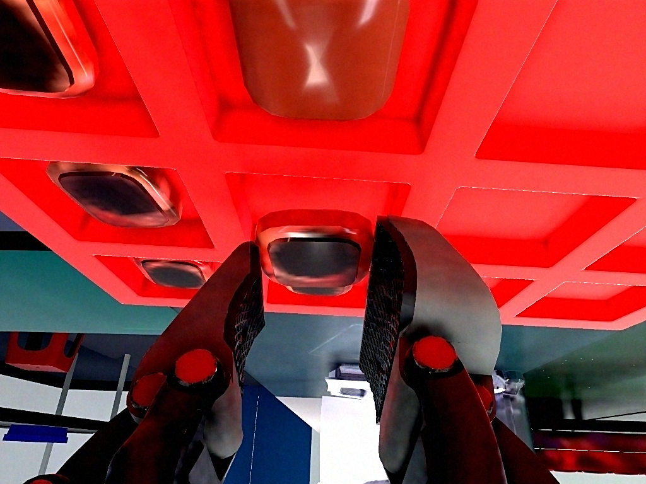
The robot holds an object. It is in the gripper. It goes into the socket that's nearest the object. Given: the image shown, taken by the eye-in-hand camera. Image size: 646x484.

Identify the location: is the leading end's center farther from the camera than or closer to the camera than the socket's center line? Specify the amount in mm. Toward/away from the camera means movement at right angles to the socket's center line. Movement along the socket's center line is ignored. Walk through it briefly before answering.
Leading end at (315, 238), socket at (318, 223)
Gap along the axis ≈ 9.8 mm
Pushed straight in, it lands at (317, 209)
Its miss has a component of 13.6 px closer to the camera
Scale that way ≈ 1.53 px/mm
Offset = 13.6 / 1.53 = 8.9 mm
=> 8.9 mm closer
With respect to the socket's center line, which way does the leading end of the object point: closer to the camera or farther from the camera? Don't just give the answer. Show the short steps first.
If it were straight, the object would be seen about 64° from end-on
It's seen about 62° from end-on
Its tail end leans 64 - 62 = 2° closer to the camera, so its leading end points farther from the camera
=> Farther
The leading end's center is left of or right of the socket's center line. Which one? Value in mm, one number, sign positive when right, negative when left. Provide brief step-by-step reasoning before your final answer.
Leading end at (315, 238), socket at (318, 223)
Gap along the axis ≈ 9.8 mm
Pushed straight in, it lands at (317, 209)
Its miss has a component of 1.7 px left
Scale that way ≈ 3.15 px/mm
Offset = 1.7 / 3.15 = 0.5 mm
=> -0.5
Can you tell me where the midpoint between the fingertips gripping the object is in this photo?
(316, 250)
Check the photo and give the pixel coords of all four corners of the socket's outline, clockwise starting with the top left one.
(223, 172), (415, 182), (385, 259), (248, 252)
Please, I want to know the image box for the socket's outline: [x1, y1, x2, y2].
[223, 172, 415, 259]
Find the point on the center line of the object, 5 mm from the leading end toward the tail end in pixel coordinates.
(315, 253)
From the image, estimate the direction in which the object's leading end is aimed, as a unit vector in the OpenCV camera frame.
[0.01, -0.89, 0.46]
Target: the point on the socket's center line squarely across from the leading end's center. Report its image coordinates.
(316, 250)
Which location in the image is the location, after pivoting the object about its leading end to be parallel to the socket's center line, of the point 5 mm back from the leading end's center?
(314, 253)
